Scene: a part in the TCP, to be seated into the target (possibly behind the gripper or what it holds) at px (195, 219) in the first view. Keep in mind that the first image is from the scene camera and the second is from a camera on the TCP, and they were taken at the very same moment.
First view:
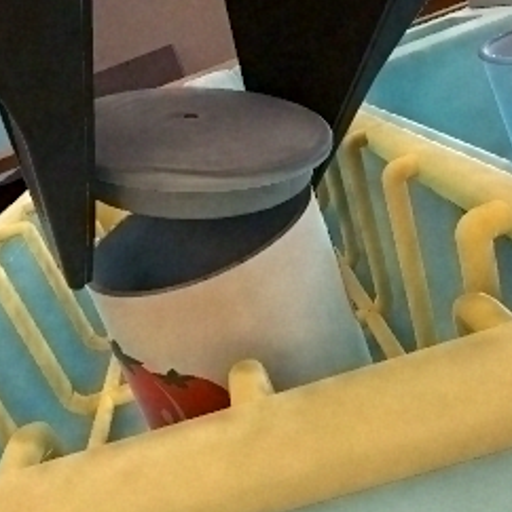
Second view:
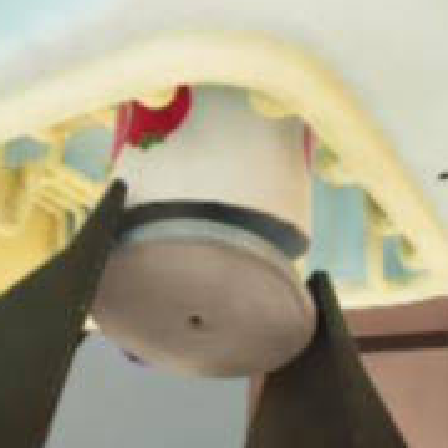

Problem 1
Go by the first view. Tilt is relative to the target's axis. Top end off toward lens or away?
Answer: toward

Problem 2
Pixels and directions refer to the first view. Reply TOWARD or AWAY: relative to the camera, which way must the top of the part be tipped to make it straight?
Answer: AWAY

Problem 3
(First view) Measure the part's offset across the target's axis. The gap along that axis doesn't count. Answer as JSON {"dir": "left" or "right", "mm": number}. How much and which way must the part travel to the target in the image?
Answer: {"dir": "left", "mm": 3.4}

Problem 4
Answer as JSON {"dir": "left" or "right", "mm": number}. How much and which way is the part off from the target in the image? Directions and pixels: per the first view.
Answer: {"dir": "right", "mm": 3.4}

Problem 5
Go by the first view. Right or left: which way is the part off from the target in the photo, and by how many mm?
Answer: Right, 3.4 mm

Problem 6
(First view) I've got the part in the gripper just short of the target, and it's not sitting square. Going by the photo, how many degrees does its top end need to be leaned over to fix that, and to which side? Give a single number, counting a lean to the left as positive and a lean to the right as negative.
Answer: 20°

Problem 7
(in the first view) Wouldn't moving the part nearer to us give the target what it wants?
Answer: No

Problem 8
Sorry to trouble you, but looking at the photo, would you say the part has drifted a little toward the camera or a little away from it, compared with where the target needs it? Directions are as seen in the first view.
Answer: toward
